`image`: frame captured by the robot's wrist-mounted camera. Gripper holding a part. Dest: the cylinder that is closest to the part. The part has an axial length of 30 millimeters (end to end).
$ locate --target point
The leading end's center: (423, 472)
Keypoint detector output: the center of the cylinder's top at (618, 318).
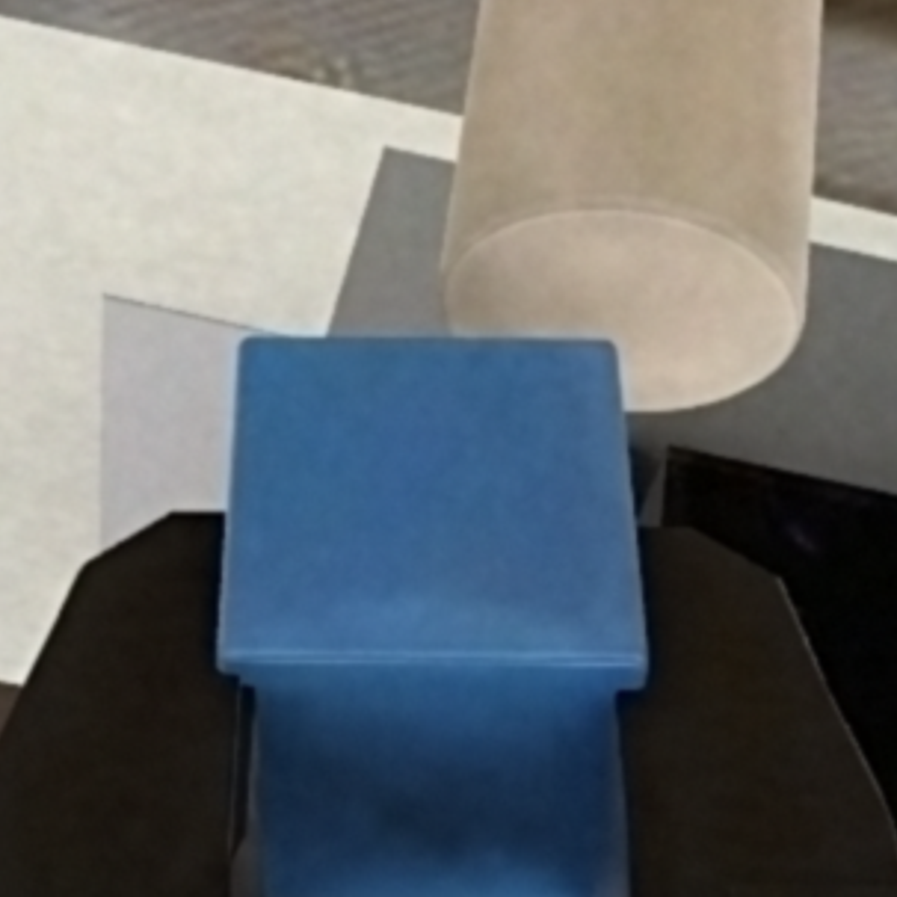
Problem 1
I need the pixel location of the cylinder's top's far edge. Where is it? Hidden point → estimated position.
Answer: (600, 415)
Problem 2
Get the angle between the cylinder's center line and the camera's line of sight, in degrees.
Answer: 55
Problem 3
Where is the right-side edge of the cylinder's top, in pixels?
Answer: (802, 341)
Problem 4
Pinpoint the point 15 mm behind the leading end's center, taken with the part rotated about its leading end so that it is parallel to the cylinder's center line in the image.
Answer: (396, 651)
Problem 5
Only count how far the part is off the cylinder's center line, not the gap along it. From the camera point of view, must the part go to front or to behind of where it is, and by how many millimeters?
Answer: To behind, 6 mm
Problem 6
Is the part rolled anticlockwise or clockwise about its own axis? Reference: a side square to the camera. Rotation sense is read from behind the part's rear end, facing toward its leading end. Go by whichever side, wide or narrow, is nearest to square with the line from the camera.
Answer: clockwise
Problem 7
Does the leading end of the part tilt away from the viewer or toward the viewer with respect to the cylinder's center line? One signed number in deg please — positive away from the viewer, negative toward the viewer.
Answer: 14
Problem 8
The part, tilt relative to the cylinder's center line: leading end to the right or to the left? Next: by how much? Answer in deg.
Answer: 7 deg left
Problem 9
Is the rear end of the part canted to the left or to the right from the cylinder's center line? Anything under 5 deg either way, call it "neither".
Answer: right
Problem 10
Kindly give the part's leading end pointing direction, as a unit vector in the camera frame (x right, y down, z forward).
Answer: [0.01, -0.69, 0.72]
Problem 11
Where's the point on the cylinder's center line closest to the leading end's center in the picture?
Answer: (595, 533)
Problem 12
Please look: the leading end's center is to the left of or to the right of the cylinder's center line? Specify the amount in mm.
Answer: 14 mm left
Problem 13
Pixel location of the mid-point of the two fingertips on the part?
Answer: (424, 650)
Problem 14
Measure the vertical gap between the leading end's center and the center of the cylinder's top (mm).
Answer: 20
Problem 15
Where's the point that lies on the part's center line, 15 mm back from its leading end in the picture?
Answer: (425, 625)
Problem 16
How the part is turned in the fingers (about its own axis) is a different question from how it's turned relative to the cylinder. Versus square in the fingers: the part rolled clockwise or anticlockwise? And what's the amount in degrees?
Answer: 0 deg
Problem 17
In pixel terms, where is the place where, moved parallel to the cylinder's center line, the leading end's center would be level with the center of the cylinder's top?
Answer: (455, 256)
